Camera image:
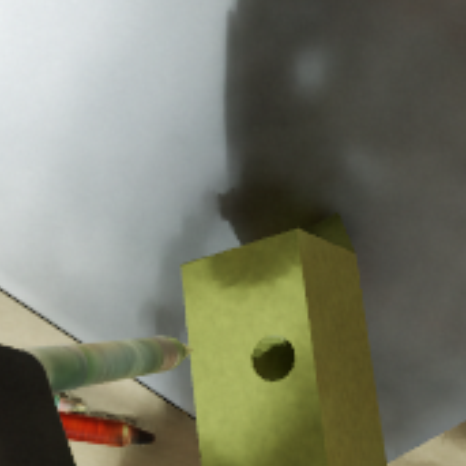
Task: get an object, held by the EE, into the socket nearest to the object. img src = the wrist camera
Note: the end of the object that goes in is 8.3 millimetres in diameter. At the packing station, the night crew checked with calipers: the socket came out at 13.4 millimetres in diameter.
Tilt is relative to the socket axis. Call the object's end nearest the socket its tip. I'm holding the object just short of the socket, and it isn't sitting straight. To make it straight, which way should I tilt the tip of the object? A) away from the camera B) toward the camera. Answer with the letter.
B
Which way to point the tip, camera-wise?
Toward the camera.
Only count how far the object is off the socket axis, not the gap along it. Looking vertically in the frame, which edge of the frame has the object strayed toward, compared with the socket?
The bottom edge
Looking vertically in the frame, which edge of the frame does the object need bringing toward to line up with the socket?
The top edge
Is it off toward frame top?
No
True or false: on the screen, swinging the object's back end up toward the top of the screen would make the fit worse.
False
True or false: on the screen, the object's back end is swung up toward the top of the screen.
False
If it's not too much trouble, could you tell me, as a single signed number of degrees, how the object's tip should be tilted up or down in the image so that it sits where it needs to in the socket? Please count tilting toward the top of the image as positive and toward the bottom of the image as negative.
-6°
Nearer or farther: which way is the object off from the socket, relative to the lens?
Farther
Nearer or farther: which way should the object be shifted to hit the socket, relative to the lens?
Nearer
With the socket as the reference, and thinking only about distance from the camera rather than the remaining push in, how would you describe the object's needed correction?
Closer to the camera
